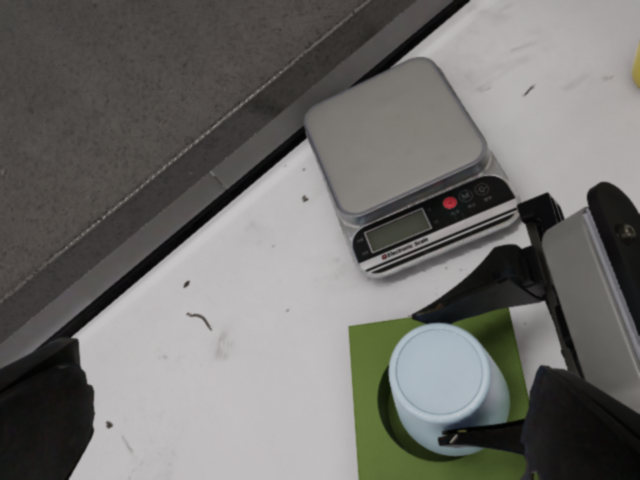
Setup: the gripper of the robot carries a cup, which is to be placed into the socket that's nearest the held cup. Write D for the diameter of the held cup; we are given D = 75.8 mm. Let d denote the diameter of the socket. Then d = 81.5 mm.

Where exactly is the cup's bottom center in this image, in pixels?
(450, 397)
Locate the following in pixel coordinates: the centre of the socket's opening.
(435, 398)
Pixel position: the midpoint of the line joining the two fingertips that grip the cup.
(430, 377)
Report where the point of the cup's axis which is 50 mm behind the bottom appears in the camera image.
(443, 381)
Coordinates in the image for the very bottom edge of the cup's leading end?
(457, 457)
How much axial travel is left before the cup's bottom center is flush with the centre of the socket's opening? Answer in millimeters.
Hard to tell from nearly end-on: roughly 0 to 14 mm. A look from the side would settle it.
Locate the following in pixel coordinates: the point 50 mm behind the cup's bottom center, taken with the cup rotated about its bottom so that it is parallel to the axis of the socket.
(441, 381)
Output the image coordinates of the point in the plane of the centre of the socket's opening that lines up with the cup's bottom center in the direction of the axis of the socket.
(451, 397)
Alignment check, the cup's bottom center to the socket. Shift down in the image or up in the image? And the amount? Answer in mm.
down, 0.2 mm
